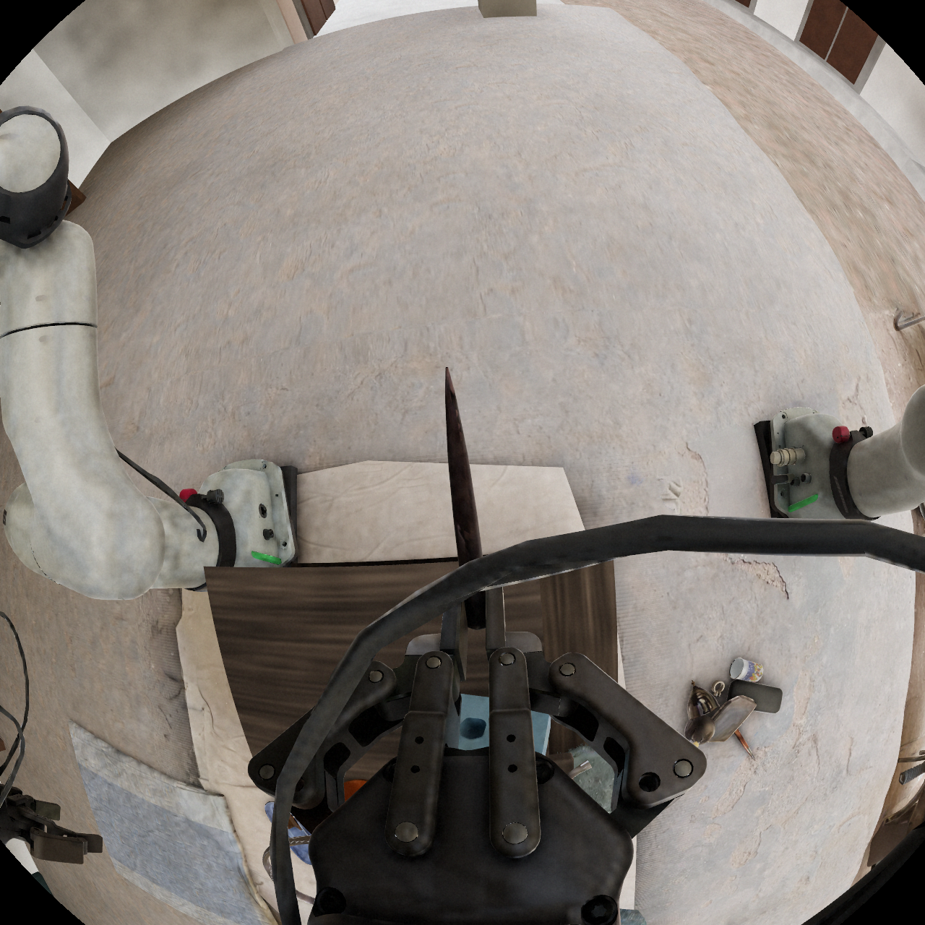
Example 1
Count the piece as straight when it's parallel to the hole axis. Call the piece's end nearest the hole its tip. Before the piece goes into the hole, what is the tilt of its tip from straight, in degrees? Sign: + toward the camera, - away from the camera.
-10°

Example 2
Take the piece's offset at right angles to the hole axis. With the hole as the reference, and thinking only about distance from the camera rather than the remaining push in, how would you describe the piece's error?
Closer to the camera than the target

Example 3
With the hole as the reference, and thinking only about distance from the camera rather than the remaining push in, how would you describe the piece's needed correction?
Further from the camera

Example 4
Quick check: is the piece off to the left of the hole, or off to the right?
It's off to the right.
